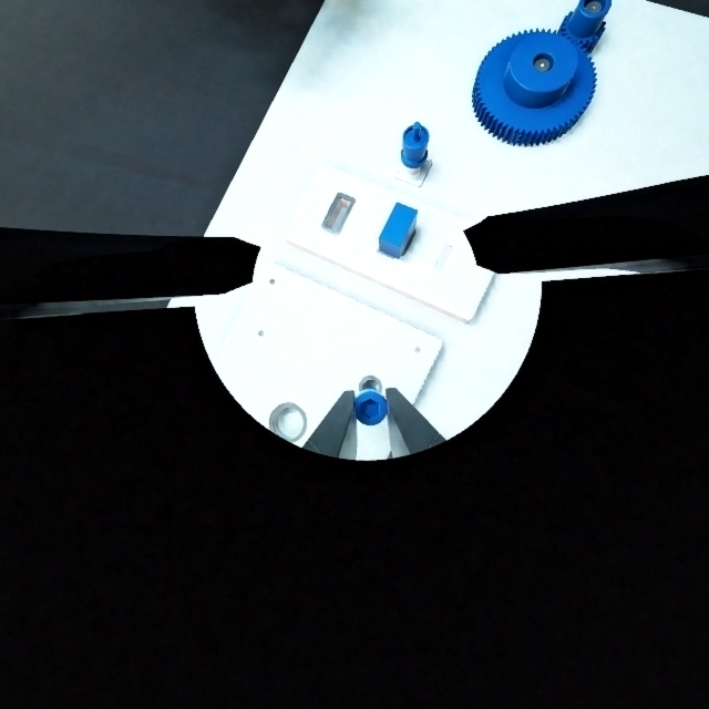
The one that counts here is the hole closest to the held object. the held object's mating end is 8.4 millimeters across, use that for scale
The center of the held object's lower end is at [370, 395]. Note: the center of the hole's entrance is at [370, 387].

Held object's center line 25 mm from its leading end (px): [370, 405]
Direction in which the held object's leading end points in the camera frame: [0.05, -0.02, 1.00]
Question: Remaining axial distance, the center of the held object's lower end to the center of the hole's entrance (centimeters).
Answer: Hard to tell when looking along the axis: probably 1.80 to 3.60 cm. A look from the side would help.
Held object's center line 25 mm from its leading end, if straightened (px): [366, 398]
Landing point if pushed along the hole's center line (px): [373, 394]
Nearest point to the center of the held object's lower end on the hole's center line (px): [367, 388]
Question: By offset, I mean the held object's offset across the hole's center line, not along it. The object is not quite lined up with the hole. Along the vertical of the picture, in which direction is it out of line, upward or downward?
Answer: Downward
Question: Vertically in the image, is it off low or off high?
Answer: Low
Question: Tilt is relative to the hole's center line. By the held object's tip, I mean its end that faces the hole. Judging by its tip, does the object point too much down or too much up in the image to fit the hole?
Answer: up
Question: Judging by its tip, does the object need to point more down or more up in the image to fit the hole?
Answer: down
